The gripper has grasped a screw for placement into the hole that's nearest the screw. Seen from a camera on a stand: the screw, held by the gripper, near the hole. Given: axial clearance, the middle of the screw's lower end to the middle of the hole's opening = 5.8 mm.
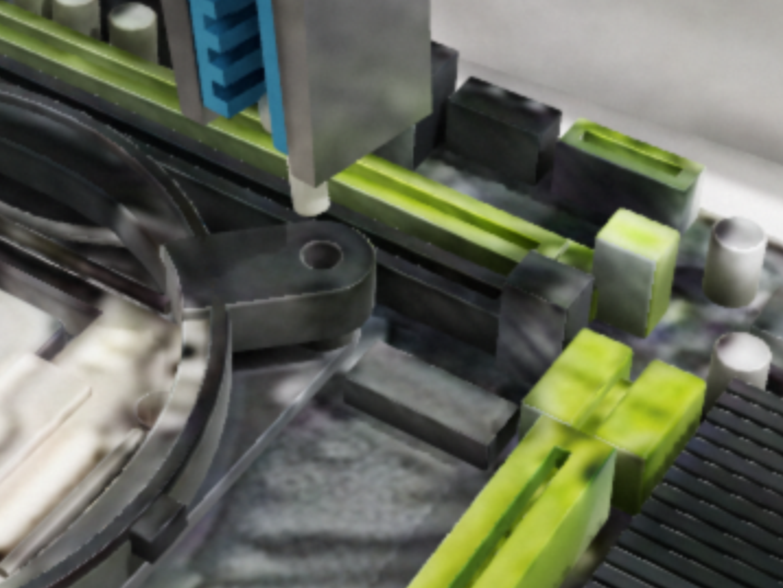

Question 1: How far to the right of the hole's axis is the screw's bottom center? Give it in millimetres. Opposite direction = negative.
-1.2
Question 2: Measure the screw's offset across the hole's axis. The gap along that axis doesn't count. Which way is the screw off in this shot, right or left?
It's off to the left.
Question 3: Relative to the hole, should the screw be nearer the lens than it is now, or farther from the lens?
Nearer
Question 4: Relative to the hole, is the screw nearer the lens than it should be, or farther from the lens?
Farther
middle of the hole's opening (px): (321, 254)
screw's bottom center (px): (311, 207)
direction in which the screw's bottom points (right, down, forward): [0.13, 0.80, 0.59]
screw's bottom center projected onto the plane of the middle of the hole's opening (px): (310, 247)
